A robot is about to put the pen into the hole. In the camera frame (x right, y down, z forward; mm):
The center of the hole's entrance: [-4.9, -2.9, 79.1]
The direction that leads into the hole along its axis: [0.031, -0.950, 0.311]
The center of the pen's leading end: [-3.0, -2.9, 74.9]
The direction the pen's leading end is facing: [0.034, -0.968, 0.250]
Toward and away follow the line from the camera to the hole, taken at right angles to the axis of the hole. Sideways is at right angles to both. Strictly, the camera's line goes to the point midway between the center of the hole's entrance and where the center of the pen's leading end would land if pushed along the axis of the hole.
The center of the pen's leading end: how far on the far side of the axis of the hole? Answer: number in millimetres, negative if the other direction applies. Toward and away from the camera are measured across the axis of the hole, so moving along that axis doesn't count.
-4.2
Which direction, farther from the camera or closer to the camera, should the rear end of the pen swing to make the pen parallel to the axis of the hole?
closer
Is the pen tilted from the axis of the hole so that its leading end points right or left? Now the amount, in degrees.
0 deg
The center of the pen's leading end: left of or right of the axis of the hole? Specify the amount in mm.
1.7 mm right
